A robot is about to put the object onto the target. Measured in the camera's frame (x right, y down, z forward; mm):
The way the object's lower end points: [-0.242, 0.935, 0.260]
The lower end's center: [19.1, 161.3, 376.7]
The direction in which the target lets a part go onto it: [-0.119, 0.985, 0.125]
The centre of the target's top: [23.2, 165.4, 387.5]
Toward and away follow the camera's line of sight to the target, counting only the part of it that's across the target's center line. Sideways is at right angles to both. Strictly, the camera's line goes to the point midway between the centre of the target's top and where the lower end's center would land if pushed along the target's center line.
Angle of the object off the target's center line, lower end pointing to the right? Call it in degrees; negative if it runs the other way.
-8
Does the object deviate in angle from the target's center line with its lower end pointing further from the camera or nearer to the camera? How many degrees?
further, 7°
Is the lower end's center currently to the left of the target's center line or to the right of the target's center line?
left
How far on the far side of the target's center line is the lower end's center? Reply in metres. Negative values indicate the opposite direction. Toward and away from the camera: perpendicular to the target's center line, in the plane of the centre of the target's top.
-0.0107
